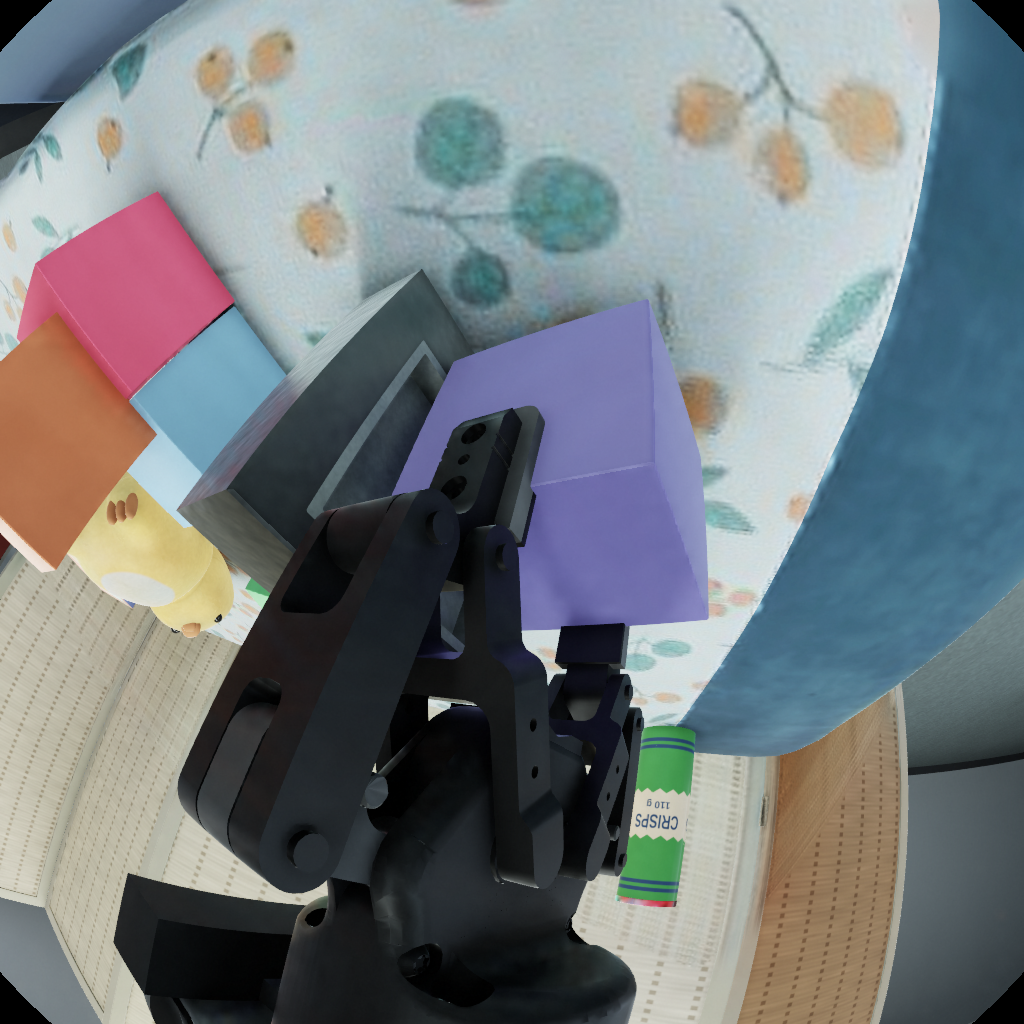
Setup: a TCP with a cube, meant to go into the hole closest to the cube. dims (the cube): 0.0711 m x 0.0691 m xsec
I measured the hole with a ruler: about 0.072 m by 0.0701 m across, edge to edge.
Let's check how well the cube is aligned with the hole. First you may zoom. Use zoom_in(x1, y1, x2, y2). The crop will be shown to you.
zoom_in(240, 190, 770, 720)
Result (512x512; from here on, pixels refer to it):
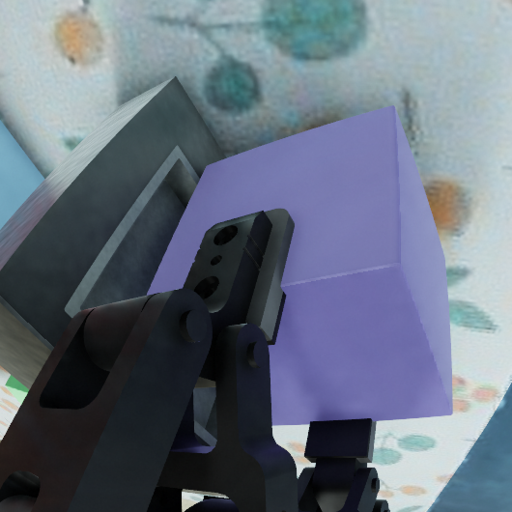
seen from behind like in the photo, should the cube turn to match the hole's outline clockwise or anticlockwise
clockwise
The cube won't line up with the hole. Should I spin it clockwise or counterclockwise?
Spin it 3.9° clockwise.
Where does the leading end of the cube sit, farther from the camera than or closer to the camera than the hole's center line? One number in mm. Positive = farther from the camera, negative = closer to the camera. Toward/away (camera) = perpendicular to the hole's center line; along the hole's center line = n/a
17
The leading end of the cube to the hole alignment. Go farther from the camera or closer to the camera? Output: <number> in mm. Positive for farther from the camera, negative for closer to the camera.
-17
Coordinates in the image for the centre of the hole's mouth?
[199, 300]
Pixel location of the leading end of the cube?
[232, 296]
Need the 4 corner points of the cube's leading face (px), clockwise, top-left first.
[206, 165], [289, 286], [259, 426], [136, 314]
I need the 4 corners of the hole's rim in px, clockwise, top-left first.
[179, 157], [270, 296], [224, 446], [79, 308]
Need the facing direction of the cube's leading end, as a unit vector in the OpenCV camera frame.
[-0.86, 0.14, 0.48]
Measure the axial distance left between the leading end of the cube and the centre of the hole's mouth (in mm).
2
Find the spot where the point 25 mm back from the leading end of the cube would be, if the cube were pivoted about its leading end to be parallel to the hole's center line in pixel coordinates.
[294, 285]
